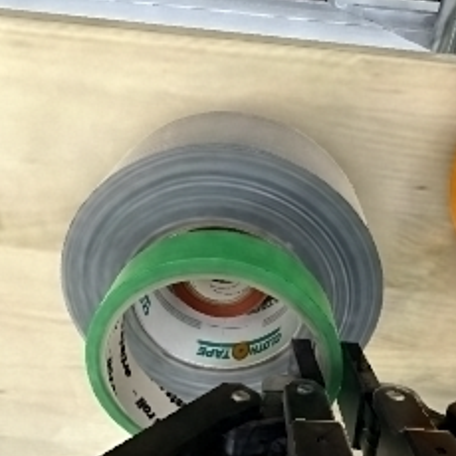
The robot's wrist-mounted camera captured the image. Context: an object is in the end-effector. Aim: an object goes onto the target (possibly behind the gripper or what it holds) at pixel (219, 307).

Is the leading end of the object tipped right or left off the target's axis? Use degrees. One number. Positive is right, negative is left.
-1
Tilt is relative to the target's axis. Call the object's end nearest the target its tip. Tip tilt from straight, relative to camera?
6° away from the camera.
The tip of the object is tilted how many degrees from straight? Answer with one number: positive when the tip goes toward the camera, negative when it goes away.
-6°
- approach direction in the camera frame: [0.07, -0.58, 0.81]
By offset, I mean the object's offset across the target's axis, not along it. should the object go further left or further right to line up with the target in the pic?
further left
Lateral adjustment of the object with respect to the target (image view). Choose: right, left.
Left
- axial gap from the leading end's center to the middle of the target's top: 19.4 mm
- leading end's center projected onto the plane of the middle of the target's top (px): (223, 306)
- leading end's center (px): (218, 335)
